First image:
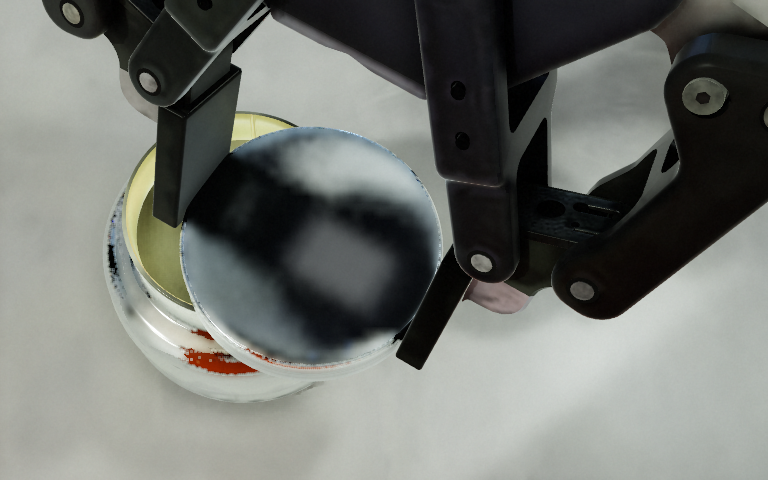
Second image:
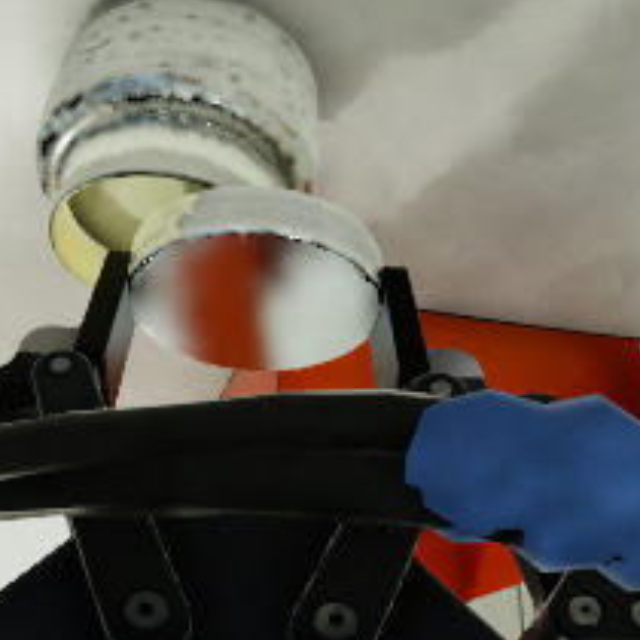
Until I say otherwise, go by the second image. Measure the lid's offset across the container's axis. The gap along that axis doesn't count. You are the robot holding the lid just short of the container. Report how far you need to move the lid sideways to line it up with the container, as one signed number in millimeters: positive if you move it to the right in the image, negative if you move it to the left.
-24 mm
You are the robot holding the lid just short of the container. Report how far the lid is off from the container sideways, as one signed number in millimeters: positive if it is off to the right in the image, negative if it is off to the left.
+24 mm
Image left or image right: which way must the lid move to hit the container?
Image left
